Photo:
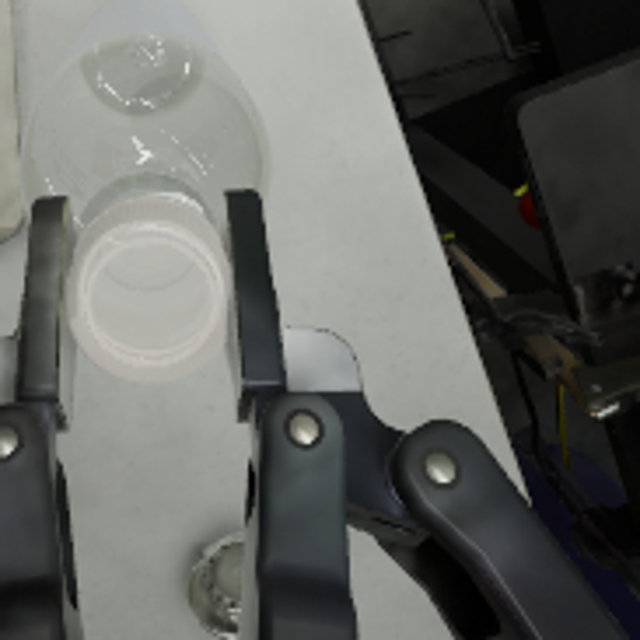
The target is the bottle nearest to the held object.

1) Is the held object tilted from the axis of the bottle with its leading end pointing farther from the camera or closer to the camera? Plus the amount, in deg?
8° farther
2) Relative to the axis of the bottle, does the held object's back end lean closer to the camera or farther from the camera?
Closer
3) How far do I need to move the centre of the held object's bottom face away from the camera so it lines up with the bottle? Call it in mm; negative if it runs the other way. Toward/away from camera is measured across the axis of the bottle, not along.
0
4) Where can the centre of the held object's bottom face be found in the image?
(149,270)
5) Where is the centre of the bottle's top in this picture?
(147,244)
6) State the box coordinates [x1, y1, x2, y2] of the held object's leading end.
[72, 194, 227, 346]
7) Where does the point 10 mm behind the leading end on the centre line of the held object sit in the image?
(150,287)
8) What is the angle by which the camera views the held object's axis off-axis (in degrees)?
17
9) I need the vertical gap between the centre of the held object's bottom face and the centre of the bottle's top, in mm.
13
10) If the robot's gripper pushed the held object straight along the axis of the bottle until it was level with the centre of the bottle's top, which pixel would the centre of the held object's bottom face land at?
(149,245)
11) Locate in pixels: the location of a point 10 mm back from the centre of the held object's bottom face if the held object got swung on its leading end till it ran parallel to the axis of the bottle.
(150,294)
